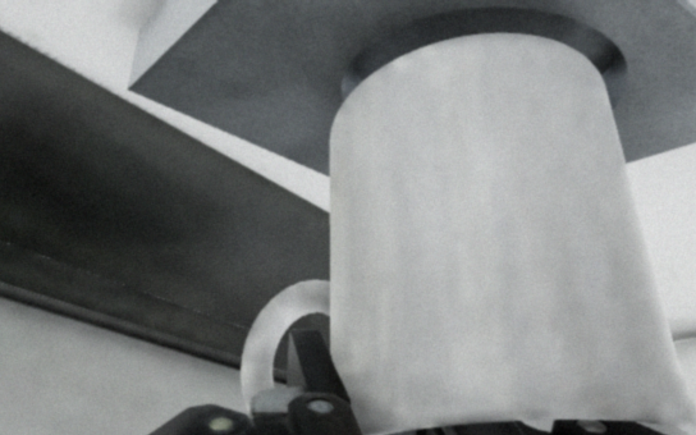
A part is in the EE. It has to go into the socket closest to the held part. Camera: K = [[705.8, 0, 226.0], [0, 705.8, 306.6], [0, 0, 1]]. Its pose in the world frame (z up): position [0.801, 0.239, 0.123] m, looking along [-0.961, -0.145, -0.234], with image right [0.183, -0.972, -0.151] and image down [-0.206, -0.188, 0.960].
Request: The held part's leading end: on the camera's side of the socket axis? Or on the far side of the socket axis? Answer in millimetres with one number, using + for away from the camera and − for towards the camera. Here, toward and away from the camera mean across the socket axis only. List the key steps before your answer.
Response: Leading end at [458, 114], socket at [475, 95]
Gap along the axis ≈ 8.2 mm
Pushed straight in, it lands at [461, 84]
Its miss has a component of 10.5 px towards the camera
Scale that way ≈ 2.21 px/mm
Offset = 10.5 / 2.21 = 4.8 mm
Final answer: -4.8
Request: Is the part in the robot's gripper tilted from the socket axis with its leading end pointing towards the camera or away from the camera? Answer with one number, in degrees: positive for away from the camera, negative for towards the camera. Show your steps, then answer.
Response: If it were straight, the part would be seen about 60° from end-on
It's seen about 56° from end-on
Its rear end leans 60 - 56 = 4° towards the camera, so its leading end points away from the camera
Final answer: 4
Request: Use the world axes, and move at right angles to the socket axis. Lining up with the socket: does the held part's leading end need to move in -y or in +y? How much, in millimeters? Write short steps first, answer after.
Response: Move right ≈ 3.6 mm, along [0.45, -0.89, 0.00]
Move away from the camera ≈ 4.8 mm, along [-0.89, -0.45, 0.00]
y: 3.6 × -0.89 + 4.8 × -0.45 = -5.4 mm
Final answer: -y, 5.4 mm
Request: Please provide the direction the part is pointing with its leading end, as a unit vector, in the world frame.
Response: [-0.14, 0.12, -0.98]
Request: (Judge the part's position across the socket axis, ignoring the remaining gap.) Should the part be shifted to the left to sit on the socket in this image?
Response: No
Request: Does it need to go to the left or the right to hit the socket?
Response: right
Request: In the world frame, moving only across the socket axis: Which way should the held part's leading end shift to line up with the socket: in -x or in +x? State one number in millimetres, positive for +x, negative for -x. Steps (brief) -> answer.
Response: Move right ≈ 3.6 mm, along [0.45, -0.89, 0.00]
Move away from the camera ≈ 4.8 mm, along [-0.89, -0.45, 0.00]
x: 3.6 × 0.45 + 4.8 × -0.89 = -2.7 mm
Final answer: -2.7
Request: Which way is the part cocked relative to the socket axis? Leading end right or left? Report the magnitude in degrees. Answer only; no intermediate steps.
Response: left, 10°
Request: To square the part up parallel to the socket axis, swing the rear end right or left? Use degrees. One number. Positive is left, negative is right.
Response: 10
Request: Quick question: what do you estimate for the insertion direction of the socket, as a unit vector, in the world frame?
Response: [0.00, 0.00, -1.00]
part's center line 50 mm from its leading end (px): [482, 305]
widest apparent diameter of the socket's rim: 287 px
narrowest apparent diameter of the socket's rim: 149 px
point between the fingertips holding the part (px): [346, 367]
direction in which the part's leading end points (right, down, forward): [0.01, -0.94, 0.35]
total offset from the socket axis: 6.0 mm
